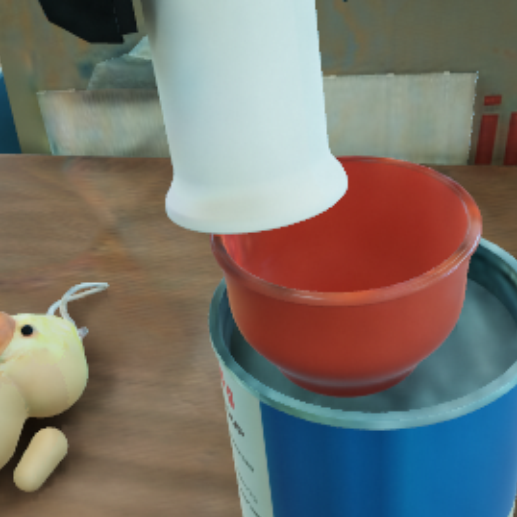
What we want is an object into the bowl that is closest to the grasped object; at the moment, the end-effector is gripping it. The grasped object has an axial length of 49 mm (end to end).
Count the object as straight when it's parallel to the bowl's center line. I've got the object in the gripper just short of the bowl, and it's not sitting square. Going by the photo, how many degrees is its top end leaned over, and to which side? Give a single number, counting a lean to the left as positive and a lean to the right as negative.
3°
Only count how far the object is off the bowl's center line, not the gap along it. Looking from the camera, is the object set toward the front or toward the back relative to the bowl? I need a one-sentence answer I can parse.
It is set toward the front.
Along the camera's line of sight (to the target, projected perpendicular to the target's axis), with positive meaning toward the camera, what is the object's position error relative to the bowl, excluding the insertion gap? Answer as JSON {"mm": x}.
{"mm": 10.2}
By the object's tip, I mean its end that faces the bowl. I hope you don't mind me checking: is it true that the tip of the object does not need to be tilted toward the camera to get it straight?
Yes
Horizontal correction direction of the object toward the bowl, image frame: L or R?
R
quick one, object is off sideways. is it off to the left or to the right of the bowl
to the left
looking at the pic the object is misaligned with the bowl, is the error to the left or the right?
to the left
